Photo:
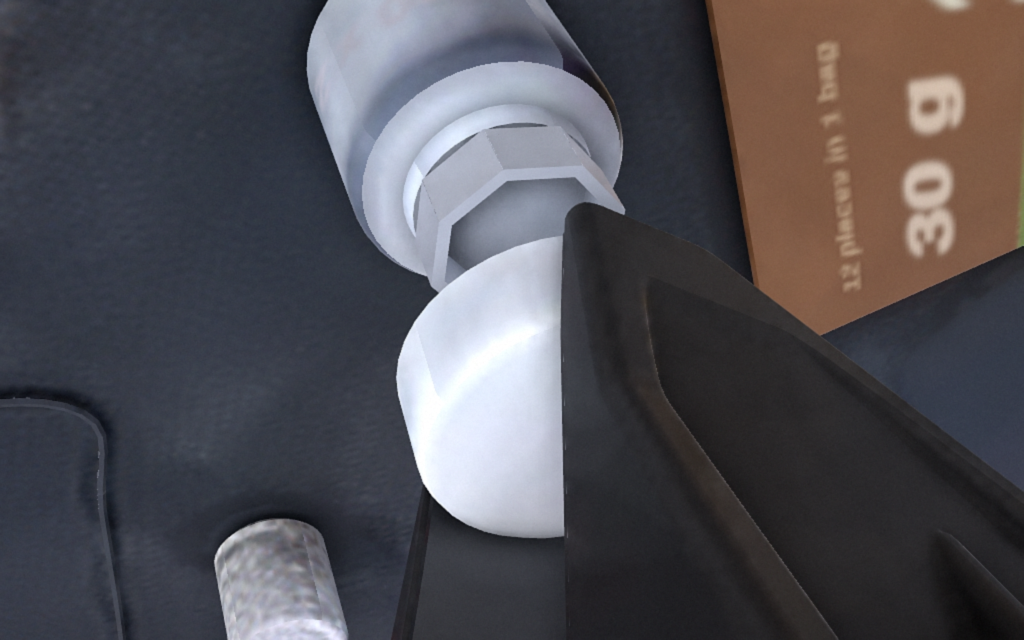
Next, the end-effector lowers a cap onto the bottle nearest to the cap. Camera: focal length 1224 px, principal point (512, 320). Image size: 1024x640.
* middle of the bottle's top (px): (528, 248)
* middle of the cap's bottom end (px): (547, 345)
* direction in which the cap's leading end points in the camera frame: [-0.25, -0.67, 0.70]
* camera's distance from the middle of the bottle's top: 13.0 cm
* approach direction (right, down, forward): [-0.29, -0.65, 0.70]
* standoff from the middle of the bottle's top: 23.0 mm
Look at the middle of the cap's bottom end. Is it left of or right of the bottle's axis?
left
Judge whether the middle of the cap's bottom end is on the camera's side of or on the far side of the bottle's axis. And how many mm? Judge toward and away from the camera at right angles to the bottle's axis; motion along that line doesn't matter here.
camera's side, 9.9 mm
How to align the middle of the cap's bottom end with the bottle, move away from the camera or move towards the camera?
away
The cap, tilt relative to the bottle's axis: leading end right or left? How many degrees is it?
right, 2.4°
